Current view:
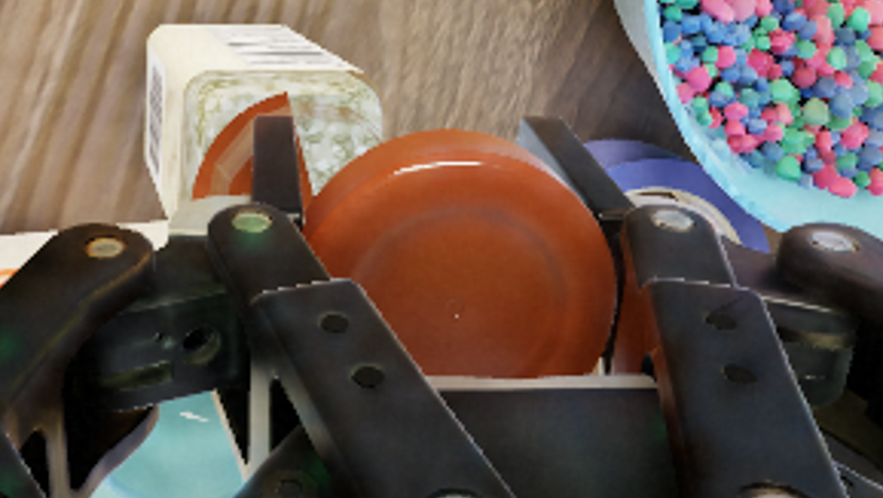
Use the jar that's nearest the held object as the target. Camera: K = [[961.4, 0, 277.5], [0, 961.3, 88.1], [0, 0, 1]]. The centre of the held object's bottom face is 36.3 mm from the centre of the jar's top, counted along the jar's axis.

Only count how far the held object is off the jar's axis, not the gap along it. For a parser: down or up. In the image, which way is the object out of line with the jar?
up
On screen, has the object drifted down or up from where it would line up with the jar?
Up
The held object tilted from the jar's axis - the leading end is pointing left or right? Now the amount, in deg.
right, 12°
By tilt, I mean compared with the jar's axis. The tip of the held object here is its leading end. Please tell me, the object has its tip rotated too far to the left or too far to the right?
Too far to the right.
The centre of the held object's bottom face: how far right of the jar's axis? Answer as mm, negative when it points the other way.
+8
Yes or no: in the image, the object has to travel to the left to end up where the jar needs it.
Yes
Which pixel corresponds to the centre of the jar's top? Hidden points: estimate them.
(318, 216)
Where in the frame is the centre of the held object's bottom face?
(438, 273)
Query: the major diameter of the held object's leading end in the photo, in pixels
305 px
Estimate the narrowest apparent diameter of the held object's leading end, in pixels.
275 px
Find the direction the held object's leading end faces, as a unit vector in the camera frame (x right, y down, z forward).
[-0.04, -0.24, 0.97]
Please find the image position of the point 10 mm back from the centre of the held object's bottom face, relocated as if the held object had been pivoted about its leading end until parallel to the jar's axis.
(467, 302)
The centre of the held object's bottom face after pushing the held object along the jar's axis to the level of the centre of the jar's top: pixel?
(358, 196)
